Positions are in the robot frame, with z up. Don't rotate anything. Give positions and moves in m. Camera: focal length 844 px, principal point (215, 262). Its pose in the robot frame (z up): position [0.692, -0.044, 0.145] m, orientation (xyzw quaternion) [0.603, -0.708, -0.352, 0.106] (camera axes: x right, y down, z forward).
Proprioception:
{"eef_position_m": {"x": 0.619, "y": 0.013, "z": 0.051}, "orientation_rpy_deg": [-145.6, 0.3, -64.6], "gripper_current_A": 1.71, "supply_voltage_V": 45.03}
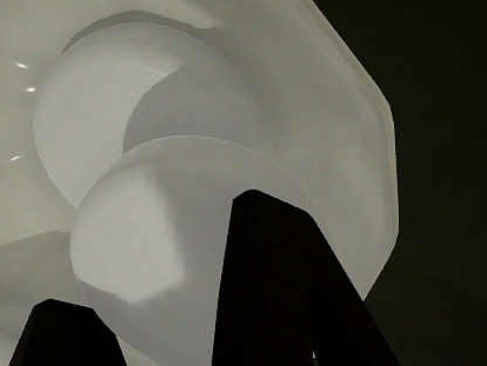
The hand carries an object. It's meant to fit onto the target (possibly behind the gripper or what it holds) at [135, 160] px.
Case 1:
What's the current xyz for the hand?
{"x": 0.619, "y": 0.013, "z": 0.051}
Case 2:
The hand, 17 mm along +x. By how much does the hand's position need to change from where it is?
{"x": 0.017, "y": 0.000, "z": 0.000}
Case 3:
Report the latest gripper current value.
1.71 A
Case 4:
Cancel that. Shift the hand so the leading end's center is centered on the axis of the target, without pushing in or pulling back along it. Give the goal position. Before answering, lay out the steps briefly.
Now at {"x": 0.619, "y": 0.013, "z": 0.051}
Move by {"x": 0.009, "y": 0.017, "z": 0.000}
x: 0.619 + 0.009 = 0.628
y: 0.013 + 0.017 = 0.030
z: 0.051 + 0.000 = 0.051
Answer: {"x": 0.628, "y": 0.030, "z": 0.051}
